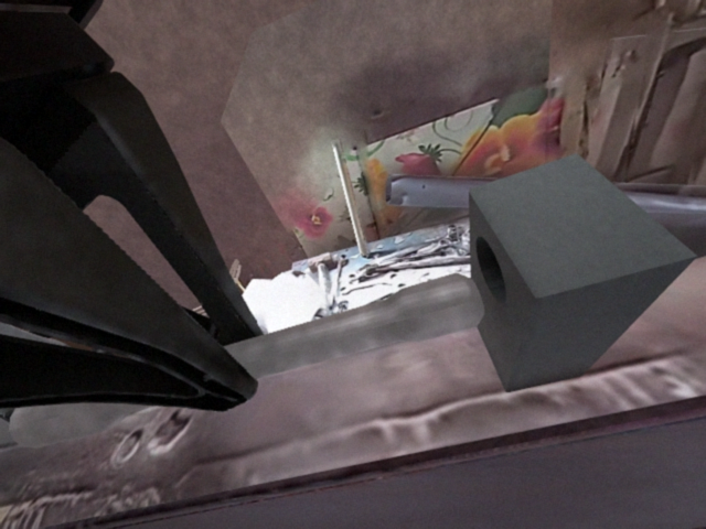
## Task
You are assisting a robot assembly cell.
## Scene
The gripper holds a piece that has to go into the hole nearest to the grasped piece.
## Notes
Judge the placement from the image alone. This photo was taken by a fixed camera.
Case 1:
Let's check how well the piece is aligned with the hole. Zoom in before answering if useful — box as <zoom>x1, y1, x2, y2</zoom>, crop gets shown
<zoom>270, 160, 540, 430</zoom>
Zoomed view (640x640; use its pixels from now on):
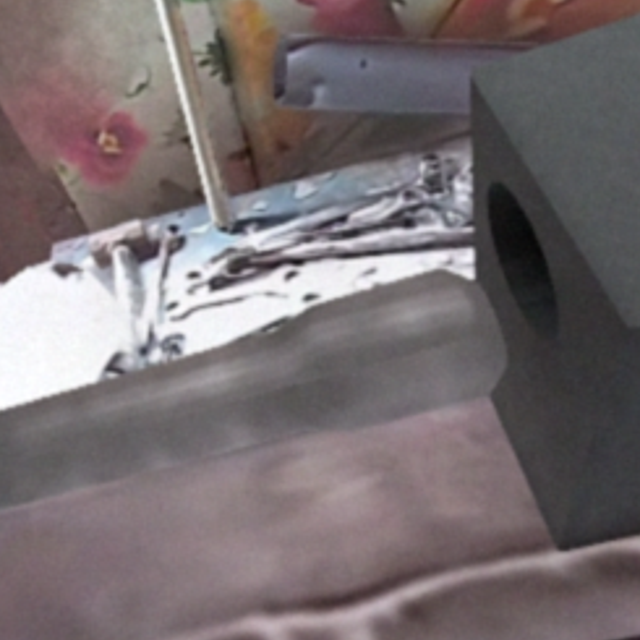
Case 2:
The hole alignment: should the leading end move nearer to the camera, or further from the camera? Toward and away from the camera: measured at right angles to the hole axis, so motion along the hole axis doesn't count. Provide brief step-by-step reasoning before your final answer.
Leading end at [489, 323], hole at [519, 261]
Gap along the axis ≈ 4.4 mm
Pushed straight in, it lands at [529, 312]
Its miss has a component of 8.4 px further from the camera
Scale that way ≈ 2.4 px/mm
Offset = 8.4 / 2.4 = 3.5 mm
=> Nearer
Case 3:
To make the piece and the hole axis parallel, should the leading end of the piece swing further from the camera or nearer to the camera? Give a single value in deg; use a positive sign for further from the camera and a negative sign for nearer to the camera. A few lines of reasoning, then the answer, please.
Leading end at [489, 323]
50 mm back along its center line: [77, 438]
If it were straight, that would be at [76, 437]
The difference has a component of 0.3 px further from the camera
At about 3.29 px/mm, that's 0.3 / 3.29 = 0.1 mm
Its tail end leans asin(0.1 / 50) = 0° that way
=> 0
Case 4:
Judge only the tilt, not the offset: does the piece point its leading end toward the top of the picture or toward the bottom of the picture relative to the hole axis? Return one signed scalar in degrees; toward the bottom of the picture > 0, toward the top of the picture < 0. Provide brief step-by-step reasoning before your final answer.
Leading end at [489, 323]
50 mm back along its center line: [77, 438]
If it were straight, that would be at [76, 437]
The difference has a component of 1.7 px toward the bottom of the picture
At about 8.35 px/mm, that's 1.7 / 8.35 = 0.2 mm
Its tail end leans asin(0.2 / 50) = 0° that way
=> 0
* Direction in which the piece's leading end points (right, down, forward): [0.94, -0.30, -0.17]
